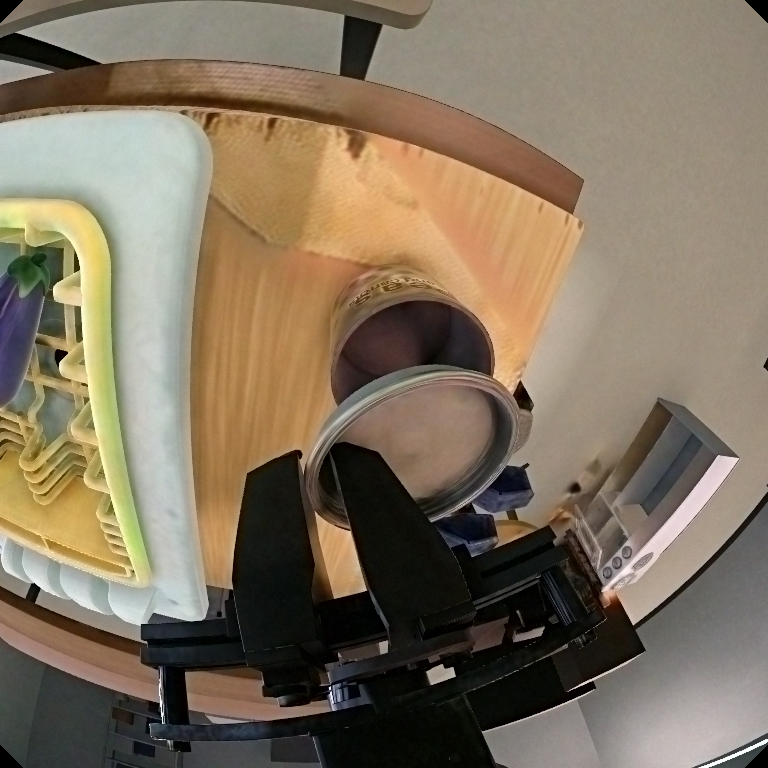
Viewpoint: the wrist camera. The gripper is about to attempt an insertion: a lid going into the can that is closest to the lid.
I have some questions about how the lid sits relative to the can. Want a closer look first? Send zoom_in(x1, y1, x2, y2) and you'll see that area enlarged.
zoom_in(170, 220, 550, 600)
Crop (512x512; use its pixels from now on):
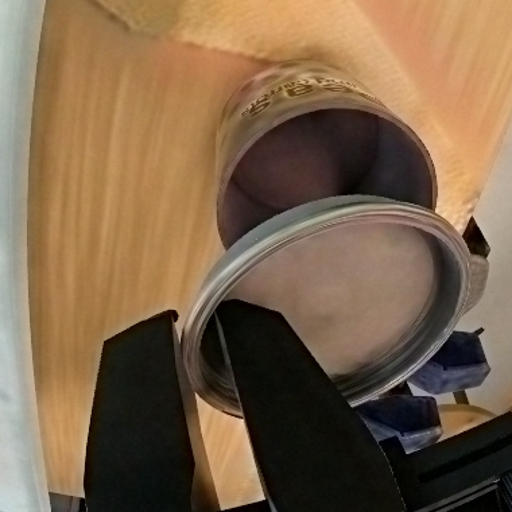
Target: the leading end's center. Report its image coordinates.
(324, 306)
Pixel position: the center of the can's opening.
(331, 212)
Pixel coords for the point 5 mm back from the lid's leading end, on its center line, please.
(332, 323)
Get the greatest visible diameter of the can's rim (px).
214
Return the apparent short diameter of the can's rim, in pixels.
182
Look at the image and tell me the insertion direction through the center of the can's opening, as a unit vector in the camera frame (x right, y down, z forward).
[-0.13, -0.50, 0.85]
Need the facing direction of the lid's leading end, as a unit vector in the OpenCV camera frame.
[-0.28, -0.57, 0.77]
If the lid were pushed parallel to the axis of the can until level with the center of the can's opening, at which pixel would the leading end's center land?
(300, 227)
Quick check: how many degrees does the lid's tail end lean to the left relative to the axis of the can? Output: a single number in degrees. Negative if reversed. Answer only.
-7
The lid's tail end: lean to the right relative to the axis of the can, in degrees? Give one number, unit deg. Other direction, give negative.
7
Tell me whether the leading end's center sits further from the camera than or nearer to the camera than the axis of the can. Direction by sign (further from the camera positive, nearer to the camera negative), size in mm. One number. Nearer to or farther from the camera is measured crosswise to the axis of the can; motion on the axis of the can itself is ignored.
1.1
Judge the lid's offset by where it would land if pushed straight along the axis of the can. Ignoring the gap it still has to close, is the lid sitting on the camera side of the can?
No
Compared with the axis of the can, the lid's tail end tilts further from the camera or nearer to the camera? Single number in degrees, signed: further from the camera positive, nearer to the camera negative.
8
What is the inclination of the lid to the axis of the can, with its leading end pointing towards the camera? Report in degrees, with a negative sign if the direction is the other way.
8
